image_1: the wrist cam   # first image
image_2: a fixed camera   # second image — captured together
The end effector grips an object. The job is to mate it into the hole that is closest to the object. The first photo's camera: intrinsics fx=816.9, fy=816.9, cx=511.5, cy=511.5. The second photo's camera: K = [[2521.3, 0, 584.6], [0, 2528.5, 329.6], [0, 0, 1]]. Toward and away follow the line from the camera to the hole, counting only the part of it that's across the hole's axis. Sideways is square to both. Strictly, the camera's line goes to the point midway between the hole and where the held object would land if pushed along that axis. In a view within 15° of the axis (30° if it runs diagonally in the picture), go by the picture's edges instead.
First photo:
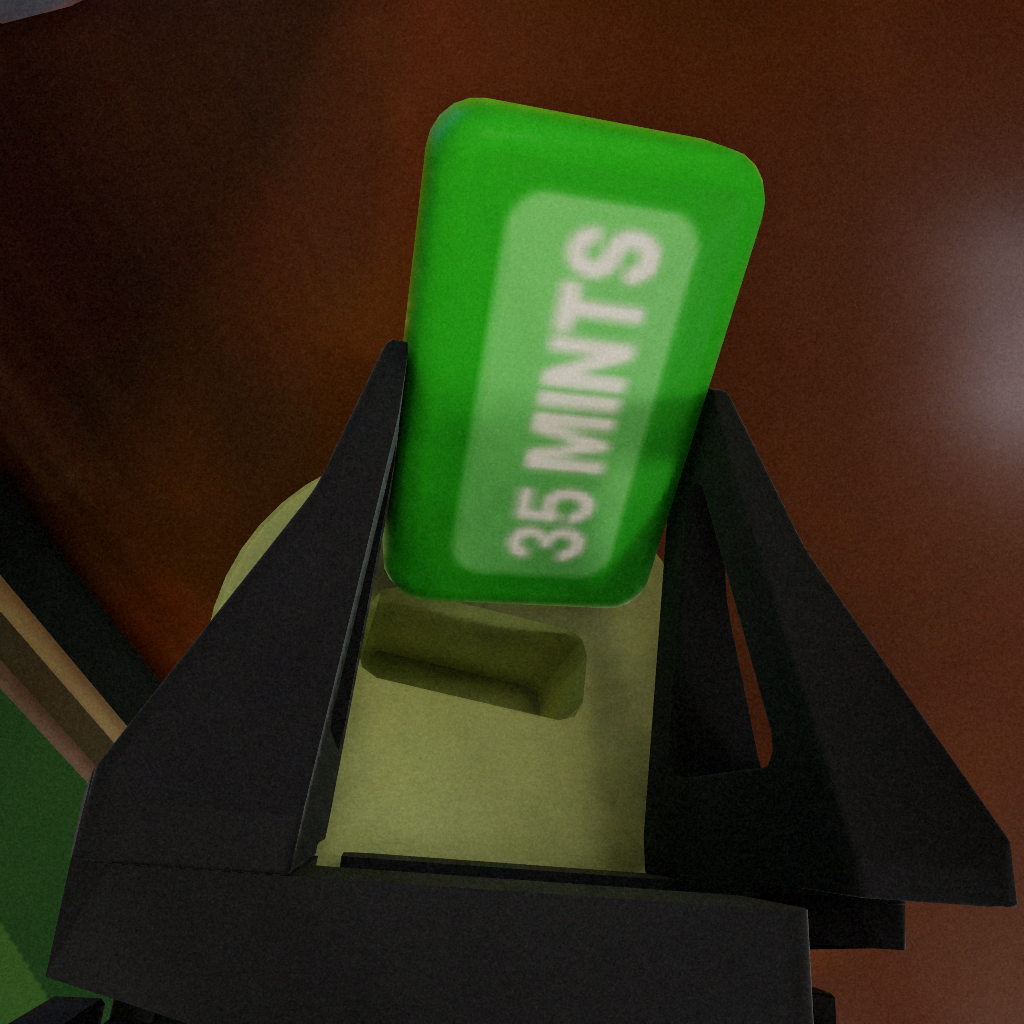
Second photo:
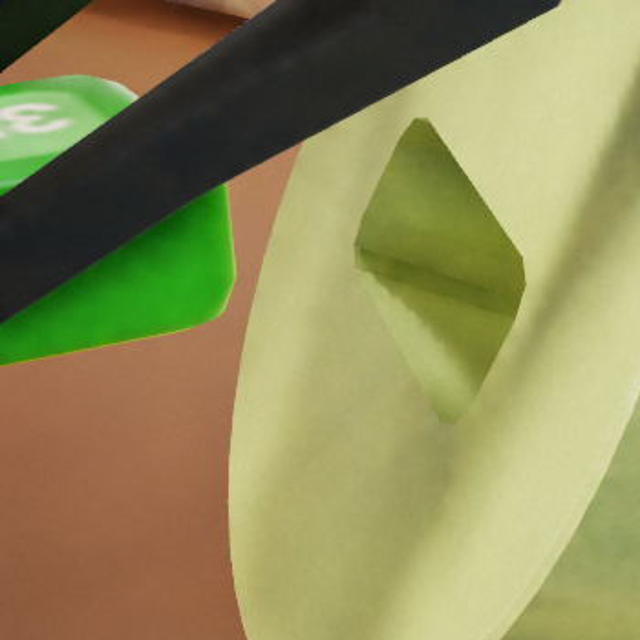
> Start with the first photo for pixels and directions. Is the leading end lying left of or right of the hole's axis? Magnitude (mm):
Left, 2 mm
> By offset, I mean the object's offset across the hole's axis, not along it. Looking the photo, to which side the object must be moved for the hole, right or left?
Right
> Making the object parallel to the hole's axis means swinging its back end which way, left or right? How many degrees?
Right, 14.8°
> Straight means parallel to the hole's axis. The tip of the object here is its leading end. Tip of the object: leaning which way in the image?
Right
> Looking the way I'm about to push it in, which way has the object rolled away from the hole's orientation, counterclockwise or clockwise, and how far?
Counterclockwise, 11.3°.
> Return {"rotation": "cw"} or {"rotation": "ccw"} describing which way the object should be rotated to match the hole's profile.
{"rotation": "cw"}
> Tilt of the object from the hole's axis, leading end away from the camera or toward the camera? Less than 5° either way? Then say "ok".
Toward
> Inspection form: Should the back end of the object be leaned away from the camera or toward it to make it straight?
The back end should be leaned 23.2° toward the camera.
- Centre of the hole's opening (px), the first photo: (477, 652)
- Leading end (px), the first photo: (509, 582)
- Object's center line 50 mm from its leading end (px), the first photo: (563, 327)
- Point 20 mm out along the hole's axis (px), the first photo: (499, 614)
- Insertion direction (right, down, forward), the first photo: [-0.26, 0.52, 0.81]
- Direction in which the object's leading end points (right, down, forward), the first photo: [-0.18, 0.86, 0.49]
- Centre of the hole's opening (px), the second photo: (433, 263)
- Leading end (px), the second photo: (183, 186)
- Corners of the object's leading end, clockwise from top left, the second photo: (124, 75), (233, 155), (249, 310), (140, 213)
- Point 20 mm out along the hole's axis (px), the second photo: (285, 214)
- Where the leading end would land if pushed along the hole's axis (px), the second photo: (436, 269)
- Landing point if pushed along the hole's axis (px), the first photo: (470, 650)
